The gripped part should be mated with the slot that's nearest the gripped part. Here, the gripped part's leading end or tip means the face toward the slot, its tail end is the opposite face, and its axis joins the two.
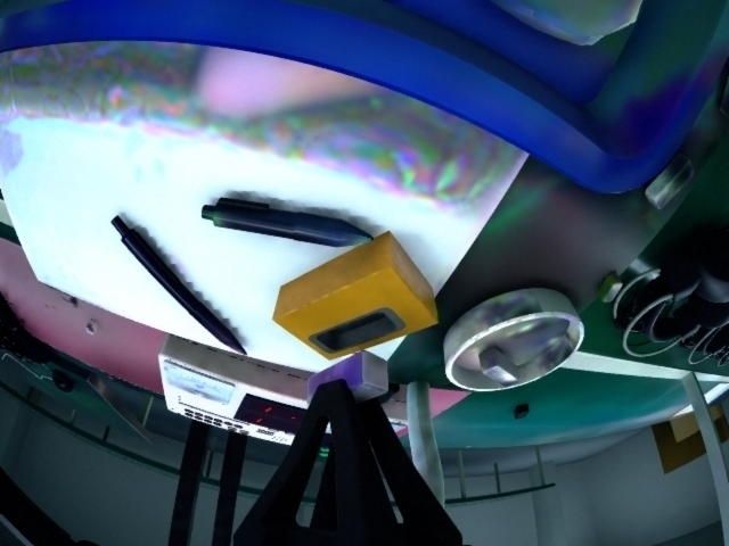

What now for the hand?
Swing the gripped part's tail end 3° to the left, pivoting on its leading end. Turn it 11° clockwise, as seen from its tail end. Shift the gripped part 4 mm to the right and 1 mm further from the camera. Then guide it straight in.
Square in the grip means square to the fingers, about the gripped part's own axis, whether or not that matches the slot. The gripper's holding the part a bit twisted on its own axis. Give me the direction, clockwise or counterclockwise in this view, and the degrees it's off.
Counterclockwise, 7°
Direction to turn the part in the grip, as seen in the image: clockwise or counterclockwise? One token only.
clockwise
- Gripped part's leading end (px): [345, 367]
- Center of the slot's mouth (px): [355, 333]
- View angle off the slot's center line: 56°
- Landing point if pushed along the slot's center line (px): [347, 332]
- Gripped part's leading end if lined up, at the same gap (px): [353, 368]
